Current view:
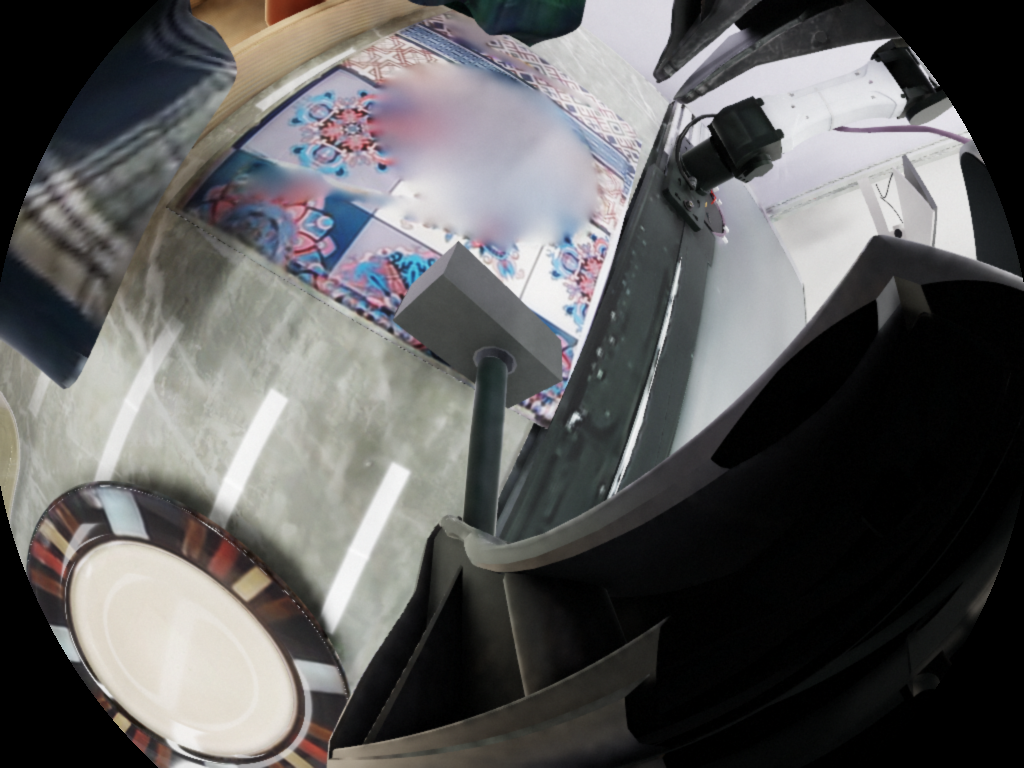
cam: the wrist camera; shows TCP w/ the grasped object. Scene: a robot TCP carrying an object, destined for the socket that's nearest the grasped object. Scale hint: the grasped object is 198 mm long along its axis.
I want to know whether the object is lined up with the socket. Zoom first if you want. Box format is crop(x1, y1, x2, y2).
crop(400, 320, 520, 440)
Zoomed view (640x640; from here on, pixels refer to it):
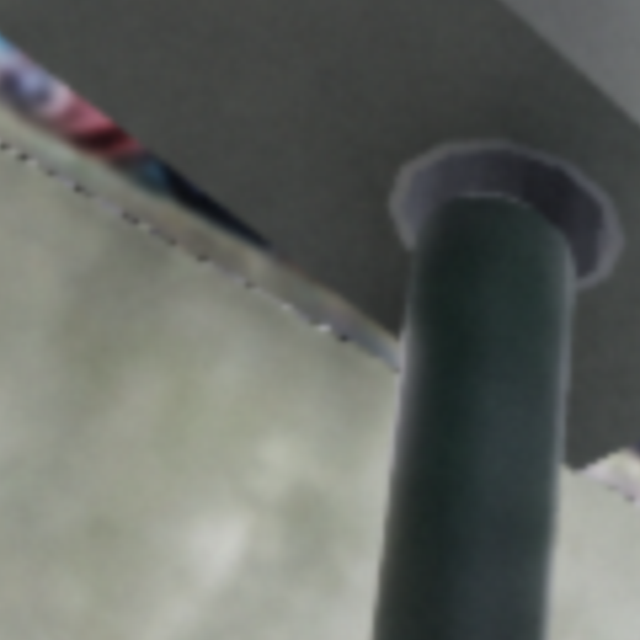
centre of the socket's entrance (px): (506, 223)
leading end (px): (497, 230)
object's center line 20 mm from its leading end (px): (482, 393)
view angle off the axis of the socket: 45 degrees
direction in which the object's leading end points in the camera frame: [0.02, -0.65, 0.76]
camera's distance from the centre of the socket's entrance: 15.8 cm
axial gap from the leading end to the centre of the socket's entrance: 1.4 mm
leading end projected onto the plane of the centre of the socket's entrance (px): (499, 218)
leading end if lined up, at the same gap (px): (504, 235)

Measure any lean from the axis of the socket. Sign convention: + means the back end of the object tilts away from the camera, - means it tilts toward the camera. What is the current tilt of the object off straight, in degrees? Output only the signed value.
-8

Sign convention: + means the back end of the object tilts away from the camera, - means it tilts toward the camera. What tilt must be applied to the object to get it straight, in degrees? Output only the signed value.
+8

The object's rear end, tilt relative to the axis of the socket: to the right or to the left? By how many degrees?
2 degrees right

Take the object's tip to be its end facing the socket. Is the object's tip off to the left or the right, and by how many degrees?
The left, 2°

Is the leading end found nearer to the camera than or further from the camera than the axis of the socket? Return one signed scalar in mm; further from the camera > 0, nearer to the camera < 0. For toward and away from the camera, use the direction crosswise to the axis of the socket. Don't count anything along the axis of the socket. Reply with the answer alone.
-0.5
